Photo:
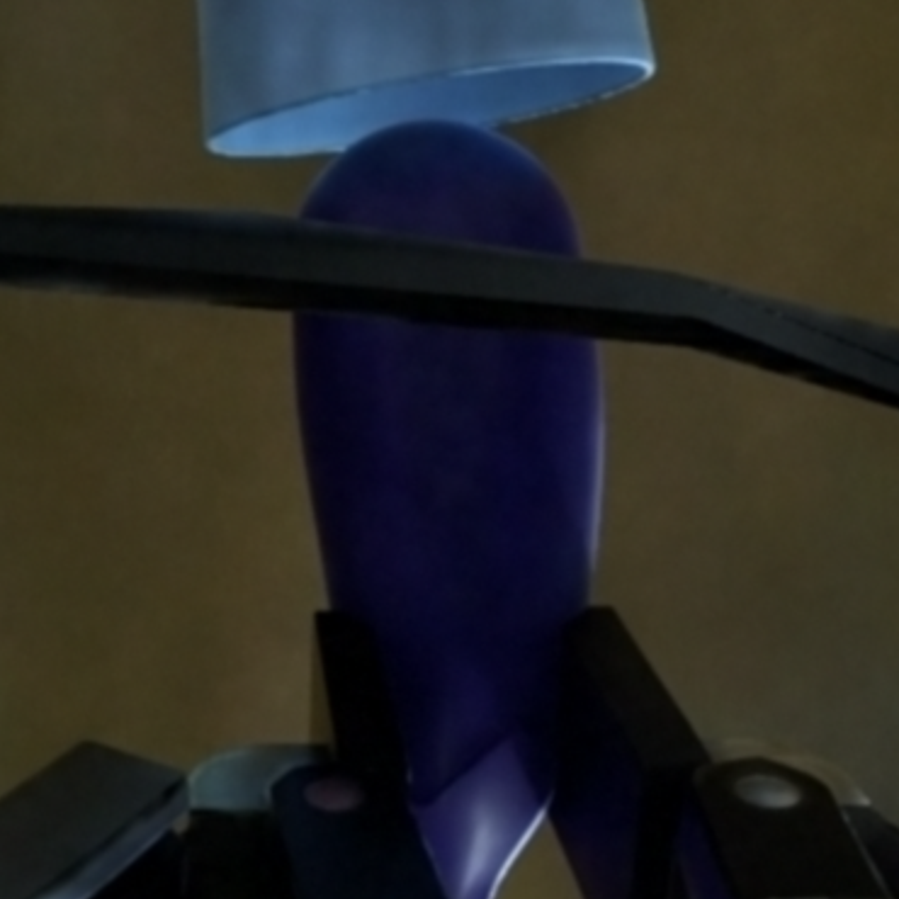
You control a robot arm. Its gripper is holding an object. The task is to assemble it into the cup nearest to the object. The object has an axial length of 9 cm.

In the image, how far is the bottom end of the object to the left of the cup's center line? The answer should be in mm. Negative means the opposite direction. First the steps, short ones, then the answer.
Leading end at (418, 125), cup at (423, 112)
Gap along the axis ≈ 2.0 mm
Pushed straight in, it lands at (416, 106)
Its miss has a component of 6.6 px to the left
Scale that way ≈ 9.49 px/mm
Offset = 6.6 / 9.49 = 0.7 mm
=> 0.7

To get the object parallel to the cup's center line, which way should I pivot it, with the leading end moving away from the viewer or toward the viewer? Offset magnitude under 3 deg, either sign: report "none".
toward

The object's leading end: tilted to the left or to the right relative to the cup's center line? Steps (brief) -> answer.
Leading end at (418, 125)
50 mm back along its center line: (457, 593)
If it were straight, that would be at (470, 586)
The difference has a component of 13.4 px to the left
At about 9.49 px/mm, that's 13.4 / 9.49 = 1.4 mm
Its back end leans asin(1.4 / 50) = 2° that way, so its leading end points to the right
=> right
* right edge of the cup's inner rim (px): (645, 74)
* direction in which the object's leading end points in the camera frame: [-0.07, -1.00, 0.06]
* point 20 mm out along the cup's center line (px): (444, 295)
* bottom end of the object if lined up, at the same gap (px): (426, 131)
